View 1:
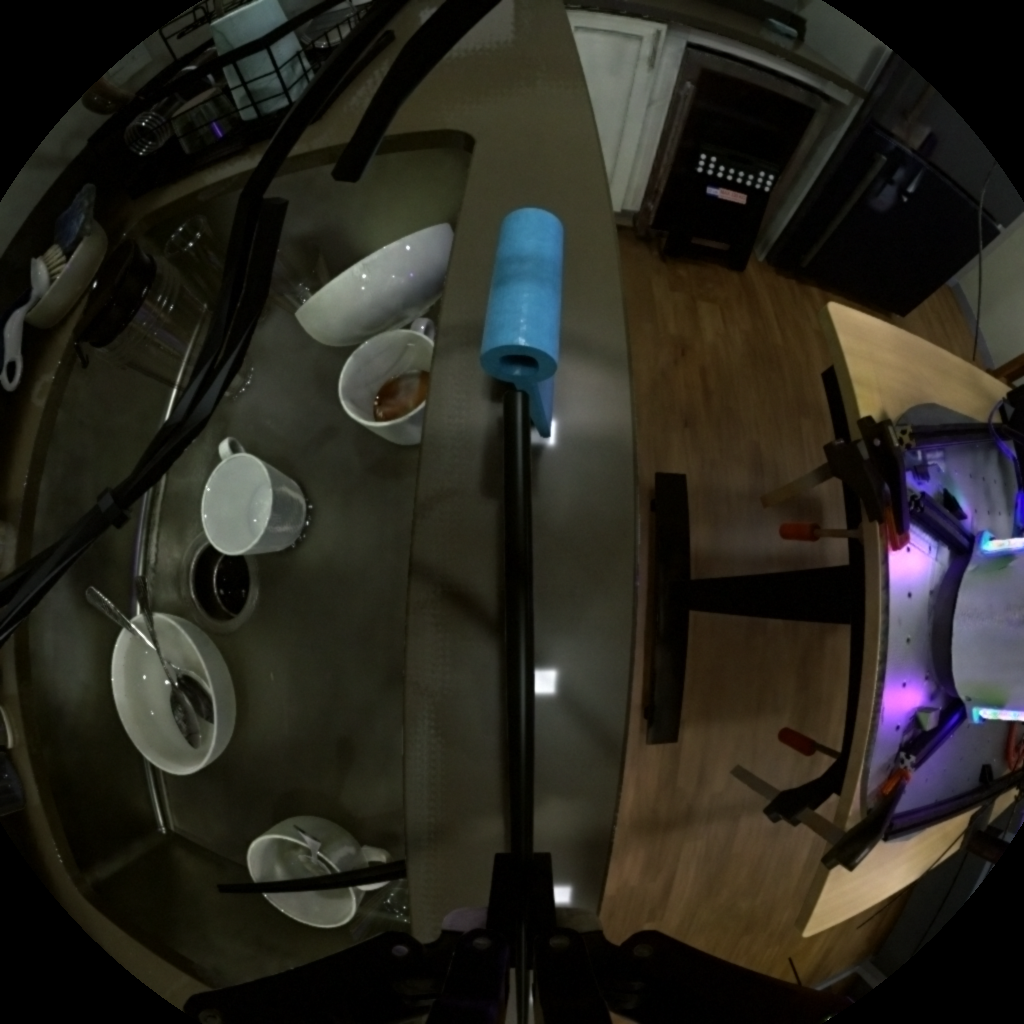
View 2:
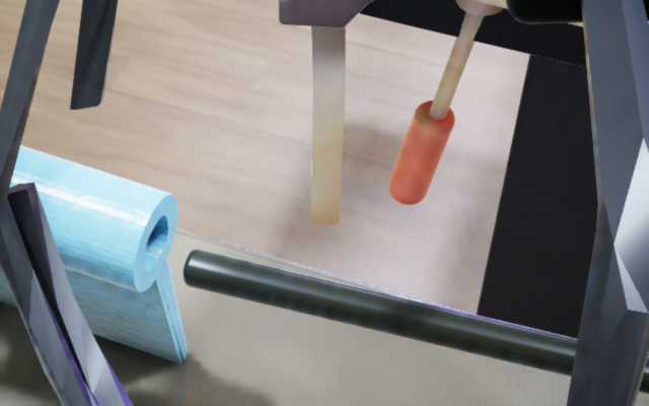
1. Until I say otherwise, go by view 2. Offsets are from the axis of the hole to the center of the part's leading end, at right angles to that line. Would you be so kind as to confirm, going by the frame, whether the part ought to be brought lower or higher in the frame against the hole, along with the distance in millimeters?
Higher, 2.7 mm

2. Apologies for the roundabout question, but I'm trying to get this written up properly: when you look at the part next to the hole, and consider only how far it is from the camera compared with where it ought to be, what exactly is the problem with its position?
It's too far from the camera

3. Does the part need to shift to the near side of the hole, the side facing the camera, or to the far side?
near

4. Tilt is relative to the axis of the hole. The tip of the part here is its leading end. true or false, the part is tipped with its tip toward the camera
true

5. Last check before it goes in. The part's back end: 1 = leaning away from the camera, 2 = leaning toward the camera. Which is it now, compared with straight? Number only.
1

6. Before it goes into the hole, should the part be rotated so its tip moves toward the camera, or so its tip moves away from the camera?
It should be rotated so its tip moves away from the camera.

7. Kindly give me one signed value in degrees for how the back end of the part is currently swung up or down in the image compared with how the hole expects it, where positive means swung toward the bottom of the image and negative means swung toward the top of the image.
-5°
